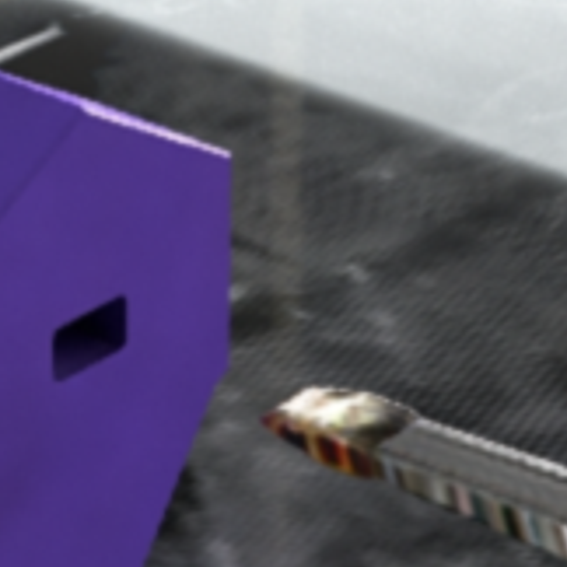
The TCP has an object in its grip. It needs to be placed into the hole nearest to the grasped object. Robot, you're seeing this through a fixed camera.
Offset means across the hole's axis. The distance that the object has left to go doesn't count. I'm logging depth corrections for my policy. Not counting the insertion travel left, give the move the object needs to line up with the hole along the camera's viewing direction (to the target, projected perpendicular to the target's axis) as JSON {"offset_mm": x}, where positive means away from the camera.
{"offset_mm": -6.3}
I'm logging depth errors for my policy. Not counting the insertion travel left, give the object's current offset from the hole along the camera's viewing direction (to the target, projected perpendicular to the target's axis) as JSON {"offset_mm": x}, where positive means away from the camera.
{"offset_mm": 6.3}
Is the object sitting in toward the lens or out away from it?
out
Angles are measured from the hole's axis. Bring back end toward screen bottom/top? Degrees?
Toward screen bottom, 2°
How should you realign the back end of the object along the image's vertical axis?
Tilt it down
